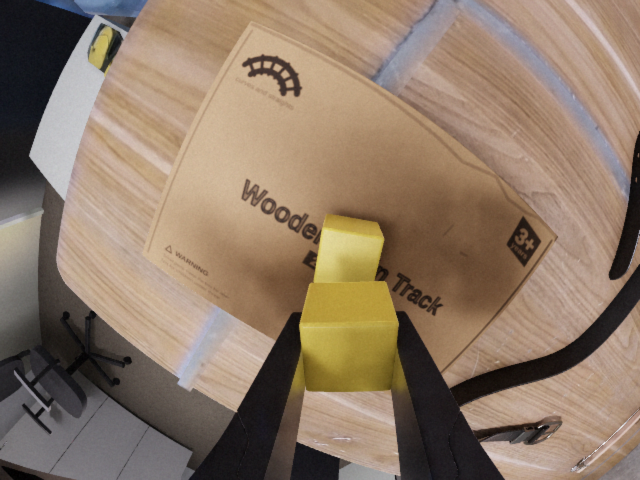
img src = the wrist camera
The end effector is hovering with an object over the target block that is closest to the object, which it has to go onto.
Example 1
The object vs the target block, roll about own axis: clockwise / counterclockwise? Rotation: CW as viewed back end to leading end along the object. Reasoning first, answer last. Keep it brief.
Across its leading end, its midline runs from (311, 314) to (384, 313)
Matched to the target block, that would run from (311, 308) to (383, 319)
So it's rolled about 12° counterclockwise
Answer: Counterclockwise
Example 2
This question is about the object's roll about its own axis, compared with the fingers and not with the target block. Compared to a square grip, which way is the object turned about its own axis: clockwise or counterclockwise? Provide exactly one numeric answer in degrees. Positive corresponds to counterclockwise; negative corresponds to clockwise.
1
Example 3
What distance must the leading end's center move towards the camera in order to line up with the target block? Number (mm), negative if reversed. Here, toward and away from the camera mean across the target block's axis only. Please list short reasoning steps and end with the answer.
Leading end at (348, 314), target block at (348, 261)
Gap along the axis ≈ 24.5 mm
Pushed straight on, it lands at (347, 282)
Its miss has a component of 21.1 px away from the camera
Scale that way ≈ 2.2 px/mm
Offset = 21.1 / 2.2 = 9.6 mm
Answer: 9.6
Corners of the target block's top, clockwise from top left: (322, 226), (385, 237), (371, 294), (312, 284)
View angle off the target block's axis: 22 degrees
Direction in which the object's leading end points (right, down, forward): [0.07, -0.29, 0.95]
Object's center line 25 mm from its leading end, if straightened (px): (348, 362)
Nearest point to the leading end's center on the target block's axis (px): (348, 289)
